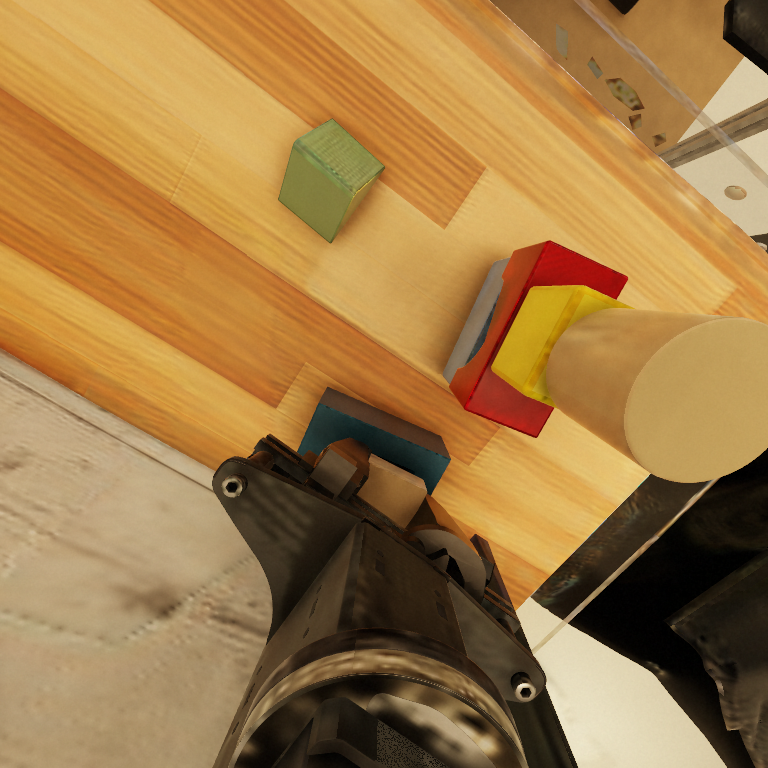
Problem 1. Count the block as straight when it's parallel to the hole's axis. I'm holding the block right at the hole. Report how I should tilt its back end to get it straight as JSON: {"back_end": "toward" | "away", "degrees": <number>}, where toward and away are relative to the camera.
{"back_end": "away", "degrees": 11}
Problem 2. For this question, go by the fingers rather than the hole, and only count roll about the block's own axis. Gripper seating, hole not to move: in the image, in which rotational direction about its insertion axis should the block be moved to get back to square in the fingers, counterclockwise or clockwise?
Clockwise
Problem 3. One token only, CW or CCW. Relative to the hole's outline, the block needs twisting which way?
CCW
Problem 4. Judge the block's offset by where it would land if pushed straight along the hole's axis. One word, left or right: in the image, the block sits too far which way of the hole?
right
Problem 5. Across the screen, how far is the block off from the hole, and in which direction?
4.6 mm to the right
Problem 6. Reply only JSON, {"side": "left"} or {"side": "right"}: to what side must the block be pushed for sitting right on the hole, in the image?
{"side": "left"}
